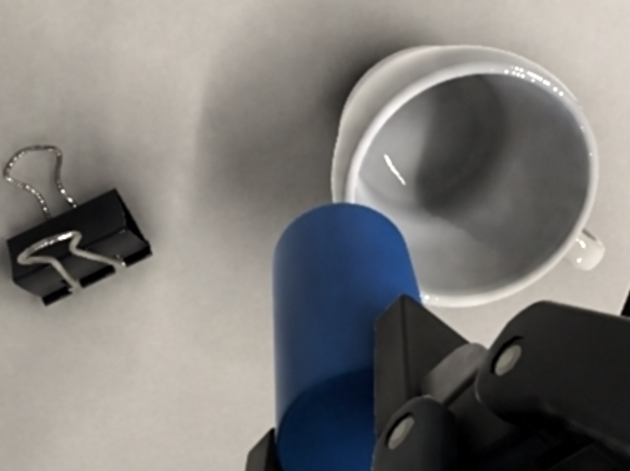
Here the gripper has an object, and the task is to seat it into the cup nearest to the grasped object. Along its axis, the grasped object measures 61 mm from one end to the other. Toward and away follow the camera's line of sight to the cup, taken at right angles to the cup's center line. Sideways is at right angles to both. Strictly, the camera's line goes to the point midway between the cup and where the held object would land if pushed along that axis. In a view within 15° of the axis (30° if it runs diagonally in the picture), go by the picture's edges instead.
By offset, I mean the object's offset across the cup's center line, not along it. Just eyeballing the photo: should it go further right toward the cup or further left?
It should go further right.

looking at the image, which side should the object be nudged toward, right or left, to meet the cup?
right

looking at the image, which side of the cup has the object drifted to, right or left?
left

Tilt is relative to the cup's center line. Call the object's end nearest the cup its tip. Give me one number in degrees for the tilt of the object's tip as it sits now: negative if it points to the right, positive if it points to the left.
-7°
